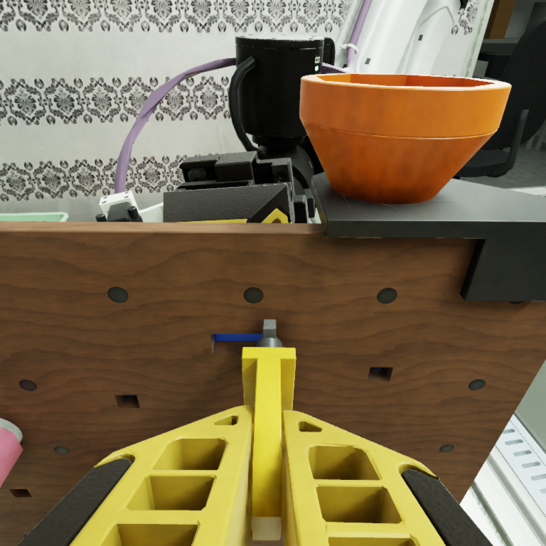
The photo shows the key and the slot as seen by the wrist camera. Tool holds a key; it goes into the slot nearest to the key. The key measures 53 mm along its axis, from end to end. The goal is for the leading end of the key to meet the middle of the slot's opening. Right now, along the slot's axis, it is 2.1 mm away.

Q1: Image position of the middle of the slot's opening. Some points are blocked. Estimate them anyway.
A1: (239, 344)

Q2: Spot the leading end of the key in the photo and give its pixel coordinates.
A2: (269, 337)

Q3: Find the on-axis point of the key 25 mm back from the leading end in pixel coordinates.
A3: (268, 407)

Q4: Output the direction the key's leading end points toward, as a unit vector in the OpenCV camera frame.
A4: [0.00, -0.60, 0.80]

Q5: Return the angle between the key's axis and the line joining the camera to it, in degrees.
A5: 46

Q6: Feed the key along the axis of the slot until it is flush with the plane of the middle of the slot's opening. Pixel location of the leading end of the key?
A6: (269, 332)

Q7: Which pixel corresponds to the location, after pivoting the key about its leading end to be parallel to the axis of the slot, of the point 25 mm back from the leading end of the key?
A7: (269, 404)

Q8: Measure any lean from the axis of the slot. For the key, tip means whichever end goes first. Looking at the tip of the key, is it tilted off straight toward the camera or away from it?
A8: Toward

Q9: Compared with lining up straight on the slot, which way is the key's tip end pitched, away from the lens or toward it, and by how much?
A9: Toward the lens, 3°

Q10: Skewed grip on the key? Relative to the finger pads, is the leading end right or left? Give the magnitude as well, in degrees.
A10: 1 degree left

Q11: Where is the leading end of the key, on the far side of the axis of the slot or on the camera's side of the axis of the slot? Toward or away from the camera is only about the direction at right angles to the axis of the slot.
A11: Camera's side

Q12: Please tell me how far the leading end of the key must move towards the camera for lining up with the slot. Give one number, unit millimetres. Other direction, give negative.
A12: -5

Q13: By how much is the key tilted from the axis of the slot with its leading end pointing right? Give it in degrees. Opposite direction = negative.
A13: 1
